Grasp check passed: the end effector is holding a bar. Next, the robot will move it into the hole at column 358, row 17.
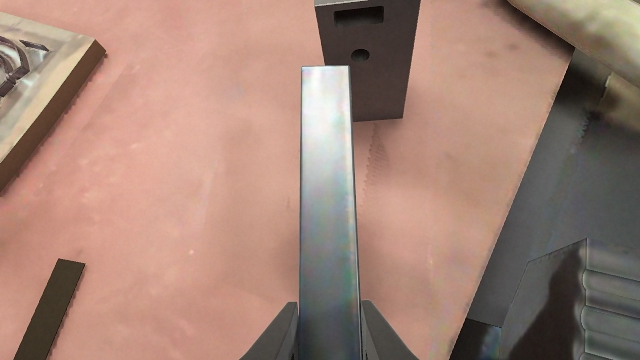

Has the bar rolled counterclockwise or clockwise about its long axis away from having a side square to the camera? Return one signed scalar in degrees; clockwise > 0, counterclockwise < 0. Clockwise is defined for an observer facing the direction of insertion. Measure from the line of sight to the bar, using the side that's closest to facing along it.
+1
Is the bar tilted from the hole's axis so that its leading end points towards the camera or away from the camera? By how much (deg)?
4 degrees towards
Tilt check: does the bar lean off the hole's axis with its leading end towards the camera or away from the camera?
Towards
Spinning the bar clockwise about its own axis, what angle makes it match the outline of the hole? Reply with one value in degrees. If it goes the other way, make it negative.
-7
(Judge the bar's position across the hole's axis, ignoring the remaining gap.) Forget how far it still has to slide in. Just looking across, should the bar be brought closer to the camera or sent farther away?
closer
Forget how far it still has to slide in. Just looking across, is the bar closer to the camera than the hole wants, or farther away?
farther away
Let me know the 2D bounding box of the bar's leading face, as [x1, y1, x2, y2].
[300, 63, 350, 76]
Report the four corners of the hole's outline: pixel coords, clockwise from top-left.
(333, 11), (384, 5), (383, 23), (335, 28)
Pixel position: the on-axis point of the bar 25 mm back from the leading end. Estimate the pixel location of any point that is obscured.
(326, 125)
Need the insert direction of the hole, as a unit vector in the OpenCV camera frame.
[-0.01, -0.92, 0.38]
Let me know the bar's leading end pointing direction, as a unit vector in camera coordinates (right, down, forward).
[-0.01, -0.95, 0.32]
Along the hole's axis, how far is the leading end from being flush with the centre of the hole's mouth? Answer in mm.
23.3 mm
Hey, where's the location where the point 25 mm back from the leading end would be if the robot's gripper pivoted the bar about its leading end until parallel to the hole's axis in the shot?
(326, 123)
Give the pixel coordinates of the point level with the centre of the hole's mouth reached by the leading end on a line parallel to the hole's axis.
(324, 26)
